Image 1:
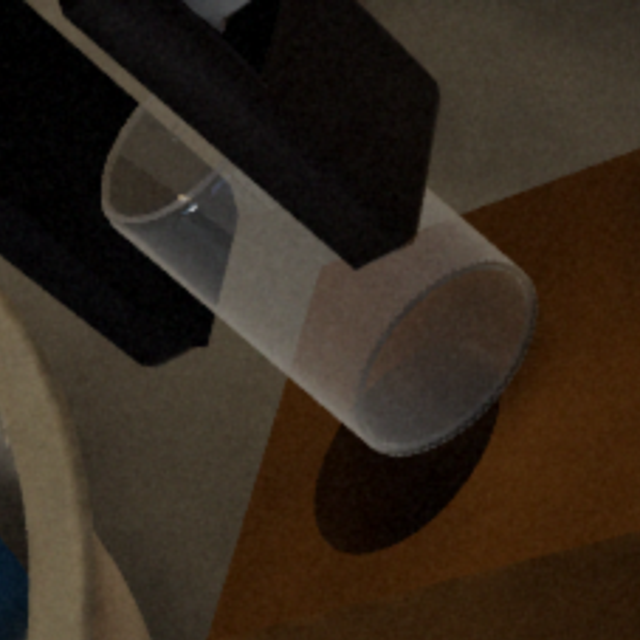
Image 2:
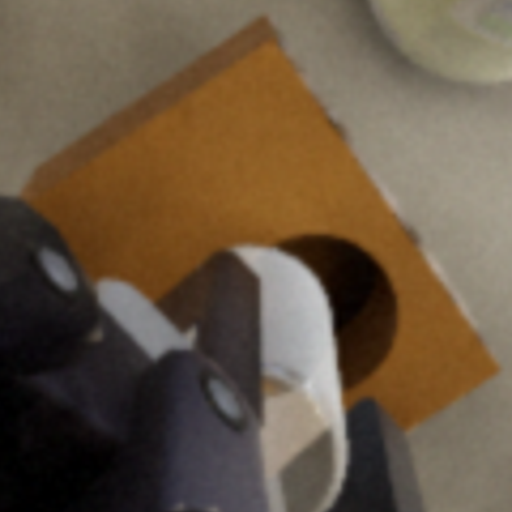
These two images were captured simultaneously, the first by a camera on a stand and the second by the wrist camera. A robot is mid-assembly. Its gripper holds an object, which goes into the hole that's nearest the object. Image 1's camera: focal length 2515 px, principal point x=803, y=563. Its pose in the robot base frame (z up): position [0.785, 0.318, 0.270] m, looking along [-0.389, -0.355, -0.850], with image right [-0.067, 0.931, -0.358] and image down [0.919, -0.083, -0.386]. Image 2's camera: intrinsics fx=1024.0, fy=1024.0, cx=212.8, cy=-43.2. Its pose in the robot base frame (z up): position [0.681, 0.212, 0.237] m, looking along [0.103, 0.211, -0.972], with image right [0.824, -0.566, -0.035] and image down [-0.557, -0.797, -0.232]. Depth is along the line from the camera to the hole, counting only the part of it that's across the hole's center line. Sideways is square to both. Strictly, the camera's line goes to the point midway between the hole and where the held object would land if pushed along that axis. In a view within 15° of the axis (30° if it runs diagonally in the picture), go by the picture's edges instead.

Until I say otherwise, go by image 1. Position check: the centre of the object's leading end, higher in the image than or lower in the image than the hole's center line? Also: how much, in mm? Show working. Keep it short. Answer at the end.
Leading end at x=445, y=357, hole at x=405, y=445
Gap along the axis ≈ 2.2 mm
Pushed straight in, it lands at x=460, y=369
Its miss has a component of 93.9 px toward the top of the picture
Scale that way ≈ 10.04 px/mm
Offset = 93.9 / 10.04 = 9.4 mm
Final answer: 9.4 mm higher
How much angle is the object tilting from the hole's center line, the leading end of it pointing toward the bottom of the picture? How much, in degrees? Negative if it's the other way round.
2
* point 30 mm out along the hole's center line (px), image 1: x=182, y=276
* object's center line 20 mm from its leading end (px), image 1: x=308, y=239
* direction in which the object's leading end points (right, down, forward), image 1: [0.55, 0.50, 0.67]
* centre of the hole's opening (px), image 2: x=314, y=315
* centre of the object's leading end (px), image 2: x=251, y=323
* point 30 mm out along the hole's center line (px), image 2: x=337, y=422
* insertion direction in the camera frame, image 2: [0.01, -0.07, 1.00]
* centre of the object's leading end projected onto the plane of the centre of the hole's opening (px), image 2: x=251, y=316
